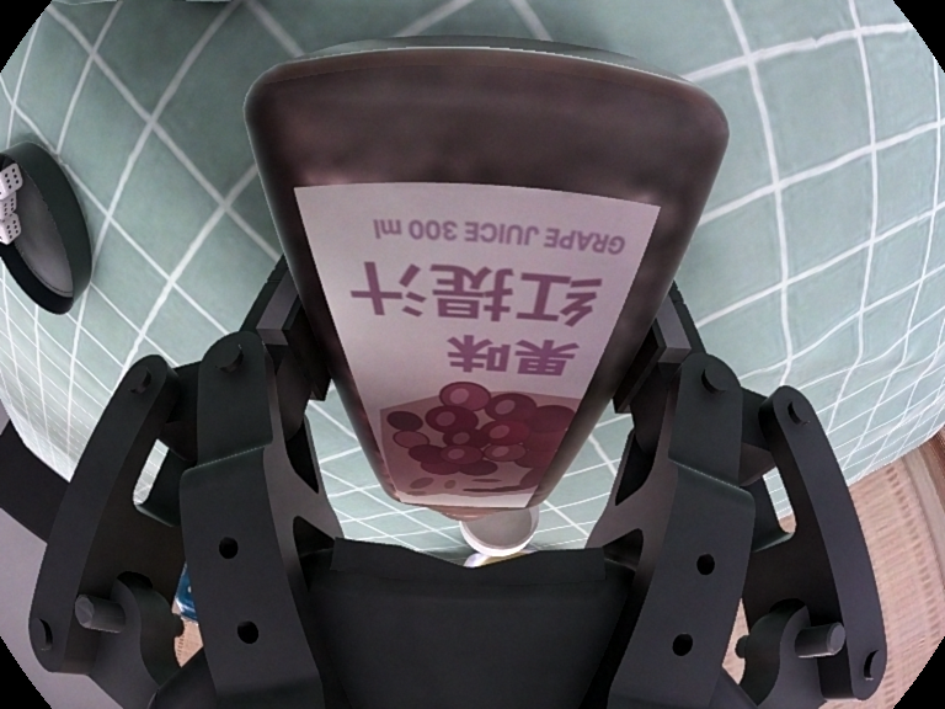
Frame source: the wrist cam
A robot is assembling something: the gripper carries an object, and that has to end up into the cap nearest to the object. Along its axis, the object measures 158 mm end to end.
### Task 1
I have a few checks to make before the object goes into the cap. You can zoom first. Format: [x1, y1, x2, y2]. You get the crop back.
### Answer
[260, 140, 770, 650]
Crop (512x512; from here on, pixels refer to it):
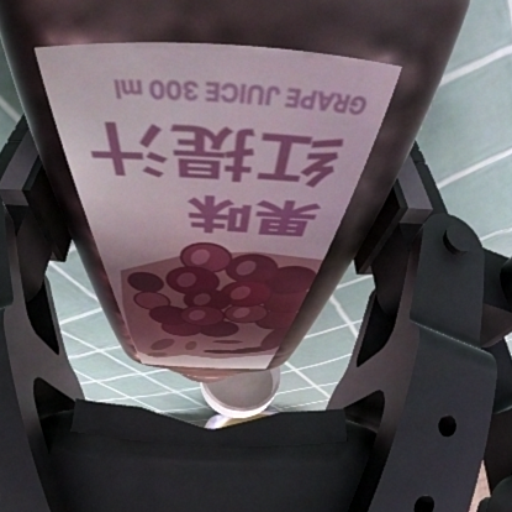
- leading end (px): [206, 344]
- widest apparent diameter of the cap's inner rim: 73 px
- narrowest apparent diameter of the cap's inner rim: 66 px
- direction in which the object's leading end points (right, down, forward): [-0.03, 0.63, 0.78]
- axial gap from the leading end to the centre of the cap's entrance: 26.3 mm
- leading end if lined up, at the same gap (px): [247, 352]
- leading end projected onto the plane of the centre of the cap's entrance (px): [204, 367]

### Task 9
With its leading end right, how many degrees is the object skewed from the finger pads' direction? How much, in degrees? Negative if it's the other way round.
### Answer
0

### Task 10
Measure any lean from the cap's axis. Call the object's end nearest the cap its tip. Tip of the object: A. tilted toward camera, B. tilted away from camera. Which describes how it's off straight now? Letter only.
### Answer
B

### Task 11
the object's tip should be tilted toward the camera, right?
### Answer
yes

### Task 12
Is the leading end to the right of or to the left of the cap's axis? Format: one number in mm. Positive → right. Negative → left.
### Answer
-18.7
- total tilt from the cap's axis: 6°
